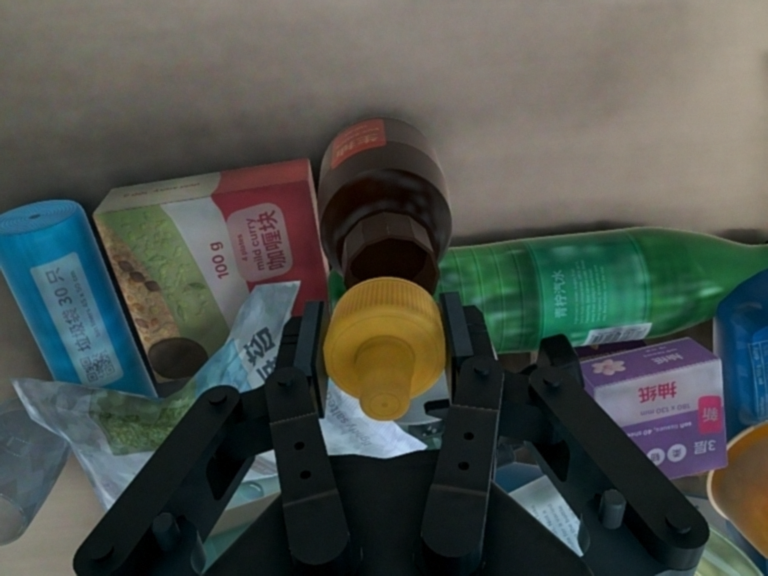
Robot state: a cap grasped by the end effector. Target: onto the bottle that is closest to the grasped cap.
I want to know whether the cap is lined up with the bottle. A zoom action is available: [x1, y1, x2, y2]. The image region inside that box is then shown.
[230, 190, 510, 470]
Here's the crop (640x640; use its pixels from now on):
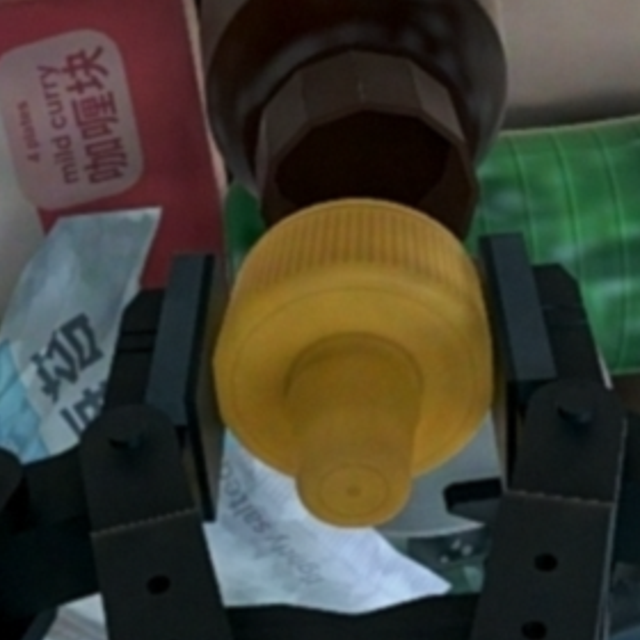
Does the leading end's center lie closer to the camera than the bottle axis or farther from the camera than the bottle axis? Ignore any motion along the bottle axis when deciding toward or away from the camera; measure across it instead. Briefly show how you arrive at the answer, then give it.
Leading end at [357, 300], bottle at [371, 200]
Gap along the axis ≈ 10.6 mm
Pushed straight on, it lands at [350, 263]
Its miss has a component of 58.0 px farther from the camera
Scale that way ≈ 5.26 px/mm
Offset = 58.0 / 5.26 = 11.0 mm
Final answer: Farther
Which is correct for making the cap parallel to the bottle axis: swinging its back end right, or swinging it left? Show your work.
Leading end at [357, 300]
30 mm back along its center line: [361, 426]
If it were straight, that would be at [378, 424]
The difference has a component of 17.1 px left
At about 7.27 px/mm, that's 17.1 / 7.27 = 2.4 mm
Its back end leans asin(2.4 / 30) = 5° that way, so its leading end points right
Final answer: Right
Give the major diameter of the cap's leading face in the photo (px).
246
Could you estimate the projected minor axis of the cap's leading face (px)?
201
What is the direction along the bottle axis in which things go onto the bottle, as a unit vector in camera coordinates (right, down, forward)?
[-0.09, -0.52, 0.85]
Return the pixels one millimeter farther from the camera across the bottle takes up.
5.4
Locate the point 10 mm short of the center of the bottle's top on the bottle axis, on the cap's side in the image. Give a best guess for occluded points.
[378, 233]
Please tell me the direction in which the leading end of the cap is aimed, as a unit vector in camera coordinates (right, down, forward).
[-0.02, -0.53, 0.85]
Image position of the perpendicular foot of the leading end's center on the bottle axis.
[378, 236]
